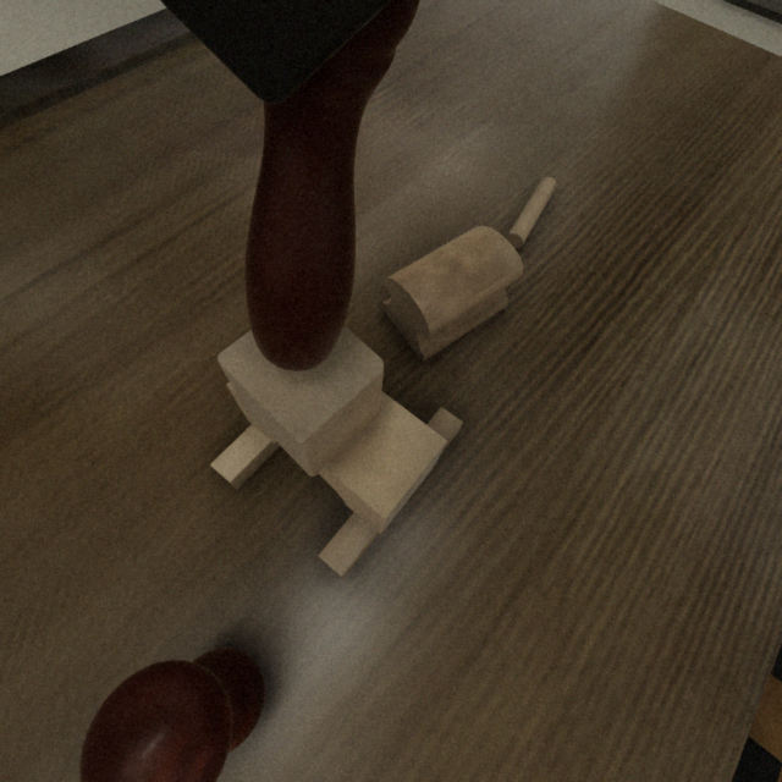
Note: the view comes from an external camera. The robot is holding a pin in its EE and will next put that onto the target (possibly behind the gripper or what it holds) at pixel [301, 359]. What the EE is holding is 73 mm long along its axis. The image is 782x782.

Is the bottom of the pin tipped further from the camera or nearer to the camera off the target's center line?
further
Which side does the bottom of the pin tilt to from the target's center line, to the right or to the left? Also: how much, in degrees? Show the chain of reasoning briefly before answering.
Bottom at [295, 338]
50 mm back along its center line: [313, 113]
If it were straight, that would be at [240, 101]
The difference has a component of 69.3 px to the right
At about 8.76 px/mm, that's 69.3 / 8.76 = 7.9 mm
Its top leans asin(7.9 / 50) = 9° that way, so its bottom points to the left
So: 9° left
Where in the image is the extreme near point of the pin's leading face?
[303, 372]
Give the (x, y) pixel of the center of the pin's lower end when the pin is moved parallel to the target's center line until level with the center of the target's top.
[300, 358]
